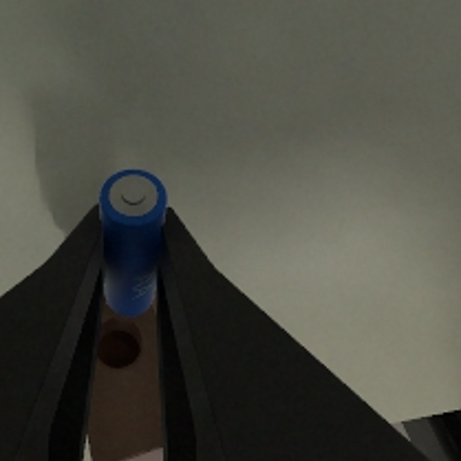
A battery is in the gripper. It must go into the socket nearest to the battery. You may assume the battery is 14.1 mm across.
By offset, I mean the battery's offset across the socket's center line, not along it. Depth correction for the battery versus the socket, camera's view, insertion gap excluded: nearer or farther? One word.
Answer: nearer
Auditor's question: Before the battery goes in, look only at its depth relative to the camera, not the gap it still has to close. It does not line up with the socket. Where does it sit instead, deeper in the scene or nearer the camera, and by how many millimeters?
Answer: Deeper in the scene, 5.0 mm
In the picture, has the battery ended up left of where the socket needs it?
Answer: No
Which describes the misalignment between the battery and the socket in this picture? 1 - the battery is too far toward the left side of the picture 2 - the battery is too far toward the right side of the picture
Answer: 2
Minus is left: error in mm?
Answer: 3.0 mm
